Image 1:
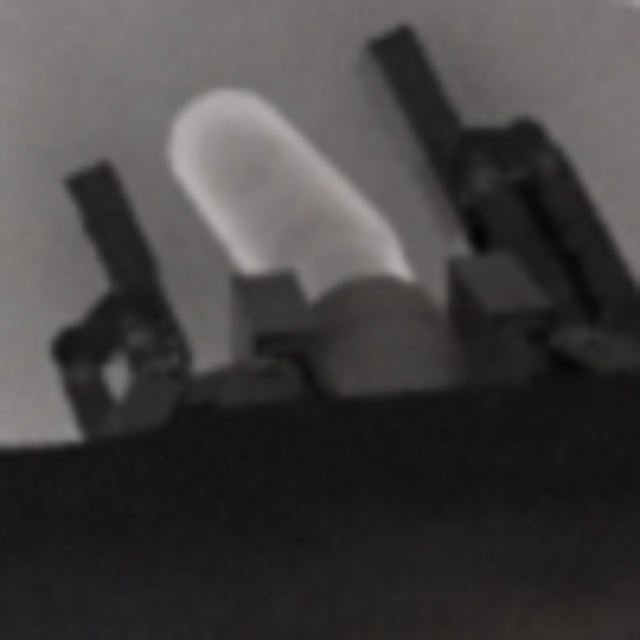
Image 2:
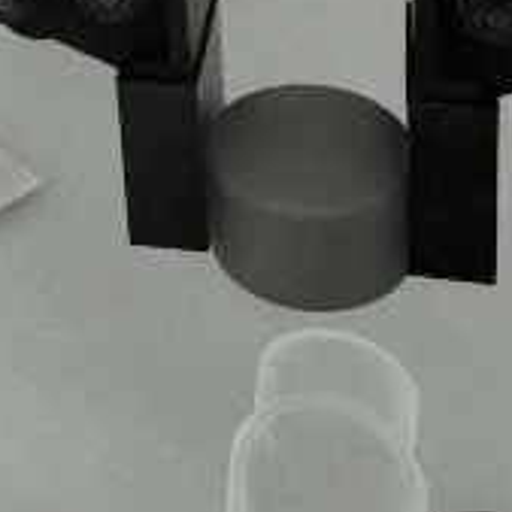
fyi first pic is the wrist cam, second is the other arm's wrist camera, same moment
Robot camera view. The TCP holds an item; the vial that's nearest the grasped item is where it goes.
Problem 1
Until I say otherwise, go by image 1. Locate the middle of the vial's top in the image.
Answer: (360, 304)

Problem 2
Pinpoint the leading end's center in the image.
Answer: (367, 346)

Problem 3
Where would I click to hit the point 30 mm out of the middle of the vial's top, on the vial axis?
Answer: (435, 392)

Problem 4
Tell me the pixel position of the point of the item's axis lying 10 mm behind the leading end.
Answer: (384, 381)

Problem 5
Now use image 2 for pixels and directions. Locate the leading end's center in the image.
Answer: (311, 241)

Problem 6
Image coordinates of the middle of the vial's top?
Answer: (337, 375)

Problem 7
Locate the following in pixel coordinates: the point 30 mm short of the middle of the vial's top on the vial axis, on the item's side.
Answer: (364, 133)

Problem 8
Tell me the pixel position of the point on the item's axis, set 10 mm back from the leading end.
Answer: (309, 160)

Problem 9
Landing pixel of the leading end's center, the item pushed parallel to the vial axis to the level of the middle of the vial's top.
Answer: (299, 362)

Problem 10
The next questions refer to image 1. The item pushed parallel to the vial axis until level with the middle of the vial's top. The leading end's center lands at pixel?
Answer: (332, 302)

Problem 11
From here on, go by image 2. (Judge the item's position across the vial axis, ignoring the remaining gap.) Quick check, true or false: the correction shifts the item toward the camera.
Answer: True

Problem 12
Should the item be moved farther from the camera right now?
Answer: No

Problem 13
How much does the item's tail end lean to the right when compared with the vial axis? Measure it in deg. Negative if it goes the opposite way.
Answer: -5

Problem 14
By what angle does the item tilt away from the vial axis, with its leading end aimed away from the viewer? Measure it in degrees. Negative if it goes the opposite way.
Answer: 3
